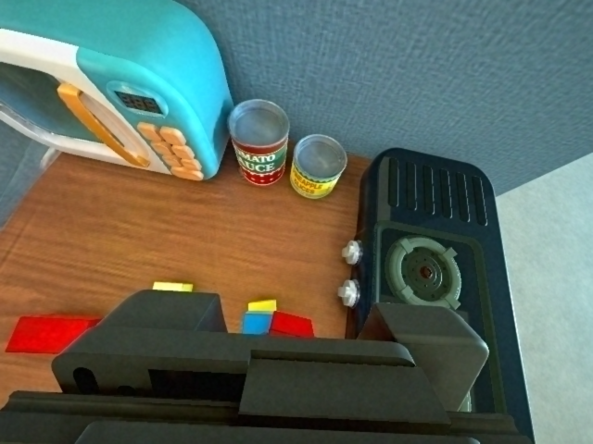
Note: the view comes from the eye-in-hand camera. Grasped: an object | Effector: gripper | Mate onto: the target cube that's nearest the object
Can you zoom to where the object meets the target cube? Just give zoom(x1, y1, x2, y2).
zoom(210, 270, 350, 410)
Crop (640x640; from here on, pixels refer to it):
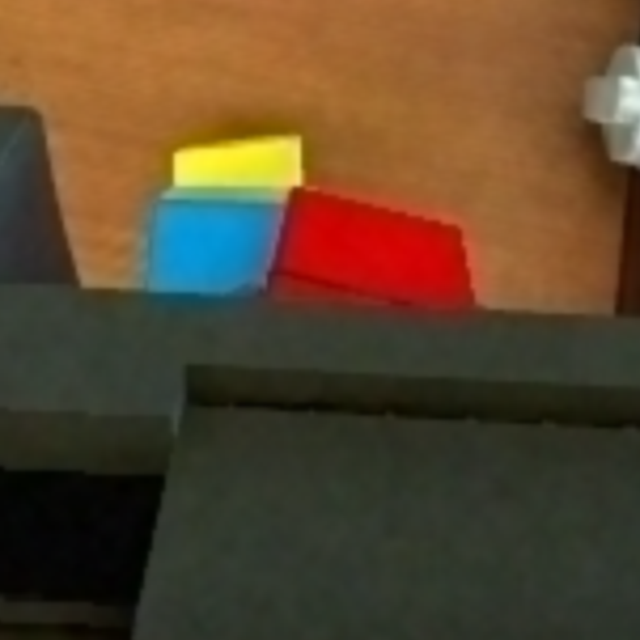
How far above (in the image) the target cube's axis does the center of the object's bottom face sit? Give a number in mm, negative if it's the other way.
+0.4
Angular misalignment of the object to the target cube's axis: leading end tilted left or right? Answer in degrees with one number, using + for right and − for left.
+5
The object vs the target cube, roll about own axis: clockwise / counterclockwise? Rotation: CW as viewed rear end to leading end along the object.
Clockwise
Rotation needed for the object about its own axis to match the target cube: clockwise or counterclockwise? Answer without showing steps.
Counterclockwise
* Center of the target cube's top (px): (231, 296)
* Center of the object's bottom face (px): (355, 296)
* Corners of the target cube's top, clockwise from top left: (151, 198), (325, 202), (315, 397), (130, 397)
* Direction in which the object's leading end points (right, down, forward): [-0.03, 0.05, 1.00]
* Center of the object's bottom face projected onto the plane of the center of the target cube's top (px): (352, 290)
